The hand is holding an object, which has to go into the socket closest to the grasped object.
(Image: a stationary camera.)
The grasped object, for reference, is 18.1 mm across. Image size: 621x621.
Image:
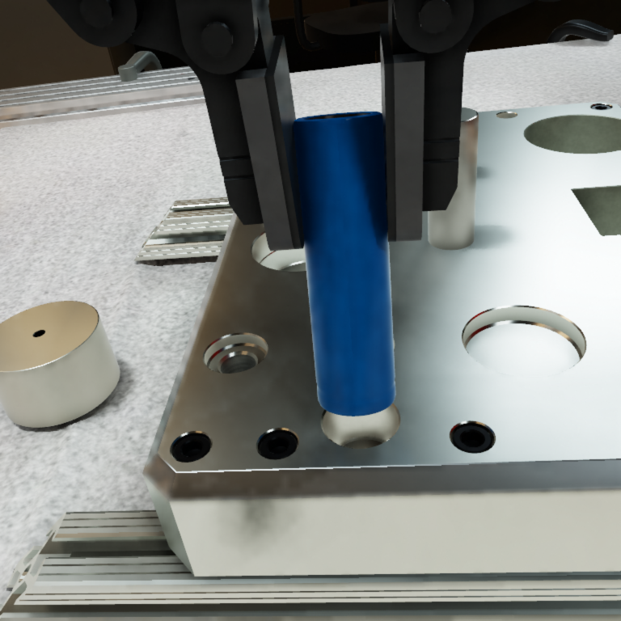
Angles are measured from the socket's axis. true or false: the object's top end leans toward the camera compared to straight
false
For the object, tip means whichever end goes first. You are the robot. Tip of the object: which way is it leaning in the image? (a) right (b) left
b
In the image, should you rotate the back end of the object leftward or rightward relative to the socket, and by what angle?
Leftward, 1.5°
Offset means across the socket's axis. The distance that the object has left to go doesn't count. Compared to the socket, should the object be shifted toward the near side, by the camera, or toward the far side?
Toward the far side, 2 mm.
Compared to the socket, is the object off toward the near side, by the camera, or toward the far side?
Toward the near side, 2 mm.
